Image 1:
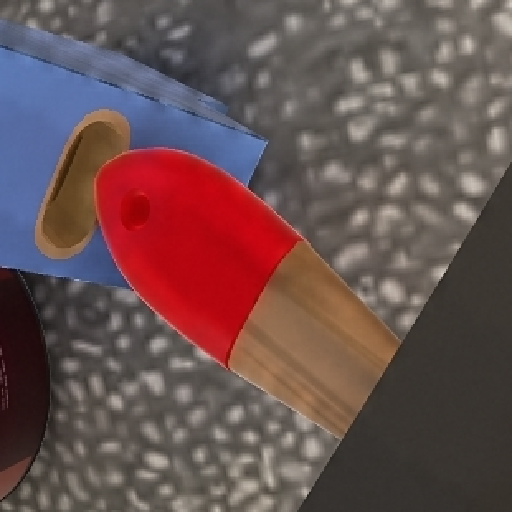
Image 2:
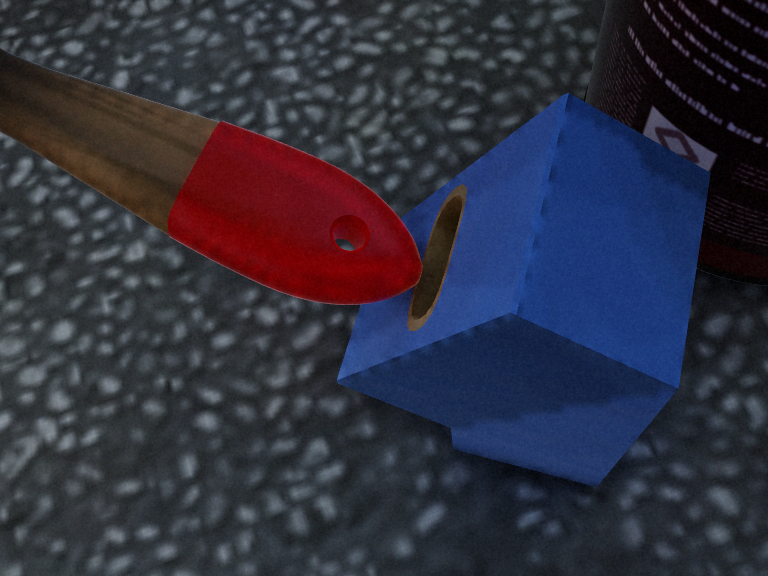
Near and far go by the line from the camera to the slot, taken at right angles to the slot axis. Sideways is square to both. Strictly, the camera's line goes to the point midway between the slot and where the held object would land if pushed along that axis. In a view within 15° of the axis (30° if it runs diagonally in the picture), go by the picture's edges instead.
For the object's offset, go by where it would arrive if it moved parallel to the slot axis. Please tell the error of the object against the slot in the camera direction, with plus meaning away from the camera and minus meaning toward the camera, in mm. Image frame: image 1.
+1.8 mm

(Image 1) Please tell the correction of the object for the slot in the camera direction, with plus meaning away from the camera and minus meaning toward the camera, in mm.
-1.8 mm

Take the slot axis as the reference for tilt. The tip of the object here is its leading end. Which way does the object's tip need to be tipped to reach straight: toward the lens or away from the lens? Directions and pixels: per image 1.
Away from the lens, by 12°.

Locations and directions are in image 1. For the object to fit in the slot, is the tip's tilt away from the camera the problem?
No

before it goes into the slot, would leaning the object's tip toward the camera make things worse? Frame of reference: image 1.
yes

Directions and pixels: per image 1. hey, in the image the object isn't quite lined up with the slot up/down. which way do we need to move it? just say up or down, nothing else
down
